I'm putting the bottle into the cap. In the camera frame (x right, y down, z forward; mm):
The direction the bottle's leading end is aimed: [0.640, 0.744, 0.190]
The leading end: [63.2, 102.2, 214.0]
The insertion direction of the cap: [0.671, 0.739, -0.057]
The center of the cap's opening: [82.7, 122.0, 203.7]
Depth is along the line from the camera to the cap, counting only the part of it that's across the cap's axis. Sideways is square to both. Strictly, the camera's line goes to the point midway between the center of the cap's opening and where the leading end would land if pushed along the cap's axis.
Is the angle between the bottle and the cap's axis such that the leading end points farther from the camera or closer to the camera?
farther
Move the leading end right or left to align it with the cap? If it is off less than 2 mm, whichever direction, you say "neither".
neither
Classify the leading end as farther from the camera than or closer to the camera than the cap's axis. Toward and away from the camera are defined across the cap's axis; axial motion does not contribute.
farther
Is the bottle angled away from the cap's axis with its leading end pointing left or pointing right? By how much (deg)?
0.1 degrees left
